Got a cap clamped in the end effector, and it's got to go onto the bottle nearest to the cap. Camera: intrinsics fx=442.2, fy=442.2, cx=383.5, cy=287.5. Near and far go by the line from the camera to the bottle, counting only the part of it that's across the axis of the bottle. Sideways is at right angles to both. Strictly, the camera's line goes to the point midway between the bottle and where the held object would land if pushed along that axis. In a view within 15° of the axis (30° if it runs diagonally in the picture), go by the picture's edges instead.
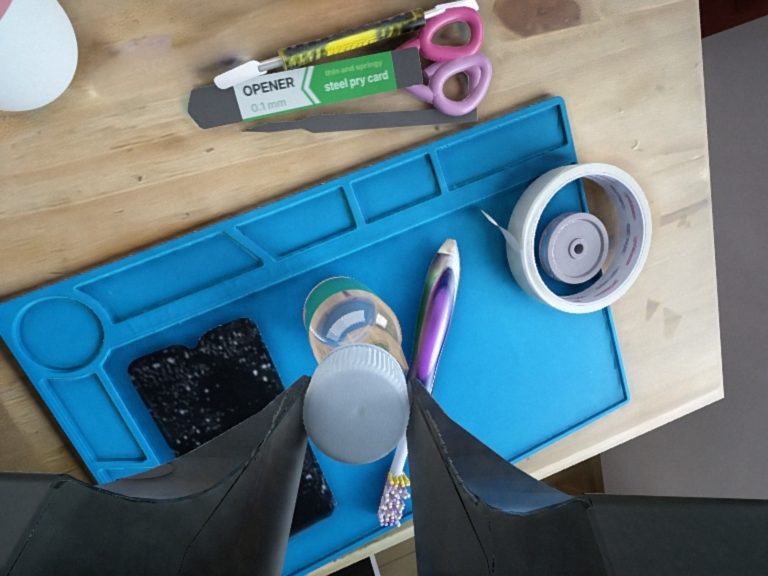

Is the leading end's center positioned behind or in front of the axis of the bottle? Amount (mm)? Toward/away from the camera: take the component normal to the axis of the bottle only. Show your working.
Leading end at (358, 388), bottle at (377, 370)
Gap along the axis ≈ 27.1 mm
Pushed straight on, it lands at (345, 360)
Its miss has a component of 25.3 px toward the viewer
Scale that way ≈ 2.28 px/mm
Offset = 25.3 / 2.28 = 11.1 mm
Final answer: in front, 11.1 mm

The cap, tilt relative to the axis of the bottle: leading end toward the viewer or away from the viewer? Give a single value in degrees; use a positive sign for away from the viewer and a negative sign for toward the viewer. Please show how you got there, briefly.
Leading end at (358, 388)
20 mm back along its center line: (356, 411)
If it were straight, that would be at (372, 416)
The difference has a component of 11.5 px toward the viewer
At about 3.01 px/mm, that's 11.5 / 3.01 = 3.8 mm
Its back end leans asin(3.8 / 20) = 11° that way, so its leading end points away from the viewer
Final answer: +11

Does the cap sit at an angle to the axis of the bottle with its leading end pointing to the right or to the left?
right
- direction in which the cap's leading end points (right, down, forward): [-0.02, -0.11, 0.99]
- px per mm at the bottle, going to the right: 2.5
